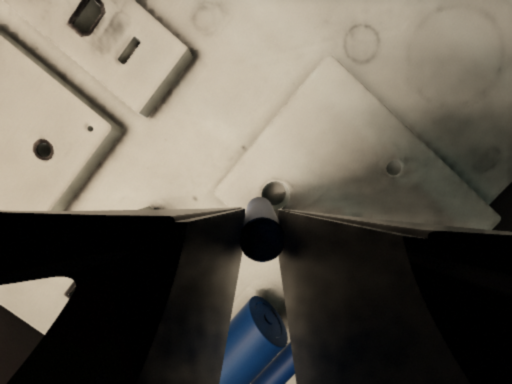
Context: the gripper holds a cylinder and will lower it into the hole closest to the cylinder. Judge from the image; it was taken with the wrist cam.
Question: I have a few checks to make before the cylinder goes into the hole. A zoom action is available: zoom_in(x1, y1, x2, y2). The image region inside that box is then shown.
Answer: zoom_in(220, 170, 320, 270)
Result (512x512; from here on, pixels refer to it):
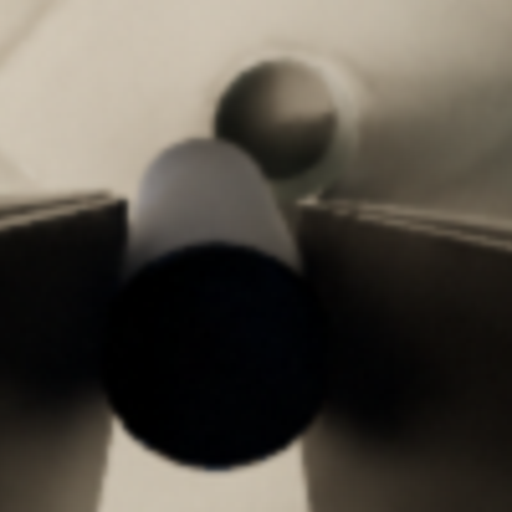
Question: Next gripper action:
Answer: Move the cylinder 10.0 mm right and 8.4 mm up in the image. Then guide it straight in.
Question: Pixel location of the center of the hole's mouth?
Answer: [285, 130]
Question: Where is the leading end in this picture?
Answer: [202, 201]
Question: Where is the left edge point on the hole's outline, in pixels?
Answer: [213, 130]
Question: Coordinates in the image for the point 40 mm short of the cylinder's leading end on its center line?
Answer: [212, 314]
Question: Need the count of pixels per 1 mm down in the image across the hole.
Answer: 8.3
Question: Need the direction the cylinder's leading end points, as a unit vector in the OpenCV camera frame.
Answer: [0.00, -0.11, 0.99]
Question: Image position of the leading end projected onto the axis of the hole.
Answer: [286, 132]
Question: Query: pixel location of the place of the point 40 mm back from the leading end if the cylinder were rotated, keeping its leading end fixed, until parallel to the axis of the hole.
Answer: [217, 308]
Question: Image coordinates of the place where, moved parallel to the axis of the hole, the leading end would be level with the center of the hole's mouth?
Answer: [202, 199]
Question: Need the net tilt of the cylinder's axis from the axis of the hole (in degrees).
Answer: 1 degree
